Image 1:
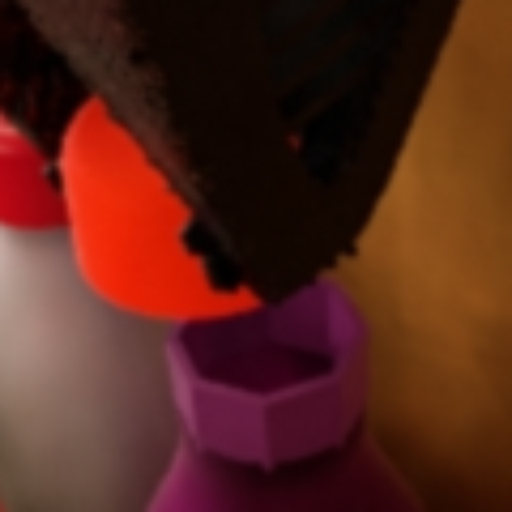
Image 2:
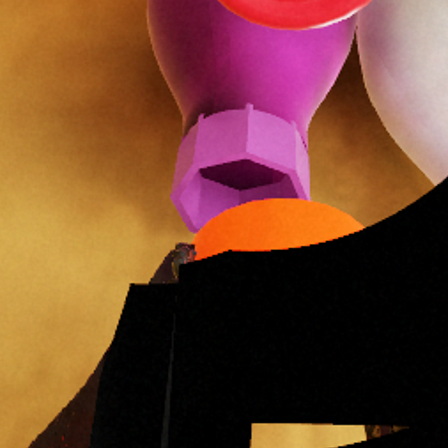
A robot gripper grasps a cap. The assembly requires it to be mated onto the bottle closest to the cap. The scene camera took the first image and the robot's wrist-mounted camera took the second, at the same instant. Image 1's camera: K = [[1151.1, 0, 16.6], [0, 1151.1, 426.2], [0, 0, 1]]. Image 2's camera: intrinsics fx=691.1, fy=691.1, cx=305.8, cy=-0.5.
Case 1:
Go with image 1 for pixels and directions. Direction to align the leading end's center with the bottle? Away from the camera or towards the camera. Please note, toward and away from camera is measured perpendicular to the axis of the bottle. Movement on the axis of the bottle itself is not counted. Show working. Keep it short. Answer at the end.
Image 1: leading end at (201, 233), bottle at (265, 331)
Image 2: leading end at (282, 261), bottle at (240, 202)
Let g be the gap along the axis, d the offset away from image 1's camera, and s the offset to the right in image 1
s ≈ -6.4 mm
In image 1 it looks 12.5 mm out along the axis: 0.73 g + 0.69 d + 0.02 s = 12.5
In image 2 it looks 7.3 mm across the axis (right is positive): 0.75 d - 0.66 s = 7.3
Solving: g = 13.4 mm, d = 4.1 mm
Answer: towards

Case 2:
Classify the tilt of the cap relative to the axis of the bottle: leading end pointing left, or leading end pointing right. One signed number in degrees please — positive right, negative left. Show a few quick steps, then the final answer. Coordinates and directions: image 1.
Leading end at (201, 233)
10 mm back along its center line: (194, 163)
If it were straight, that would be at (193, 163)
The difference has a component of 1.1 px right
At about 8.93 px/mm, that's 1.1 / 8.93 = 0.1 mm
Its rear end leans asin(0.1 / 10) = 1° that way, so its leading end points left
Answer: -1

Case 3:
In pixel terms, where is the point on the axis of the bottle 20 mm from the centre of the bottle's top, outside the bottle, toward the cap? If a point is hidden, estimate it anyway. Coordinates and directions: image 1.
(255, 202)

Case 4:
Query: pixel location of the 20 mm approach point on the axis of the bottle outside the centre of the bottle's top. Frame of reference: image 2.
(234, 304)

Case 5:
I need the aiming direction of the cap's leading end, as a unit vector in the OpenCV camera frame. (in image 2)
[-0.02, -0.56, 0.83]

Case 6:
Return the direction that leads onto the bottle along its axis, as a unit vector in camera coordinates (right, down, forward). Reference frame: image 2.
[-0.03, -0.55, 0.84]

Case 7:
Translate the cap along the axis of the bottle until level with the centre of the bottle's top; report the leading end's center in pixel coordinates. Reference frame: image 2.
(282, 195)

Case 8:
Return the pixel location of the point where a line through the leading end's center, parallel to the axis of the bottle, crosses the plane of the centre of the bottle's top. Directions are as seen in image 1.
(211, 315)

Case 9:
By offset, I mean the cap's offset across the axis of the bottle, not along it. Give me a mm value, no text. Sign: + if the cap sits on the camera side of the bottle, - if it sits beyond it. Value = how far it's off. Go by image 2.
1.8

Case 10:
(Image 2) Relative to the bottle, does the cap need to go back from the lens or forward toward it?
Back from the lens, 1.8 mm.
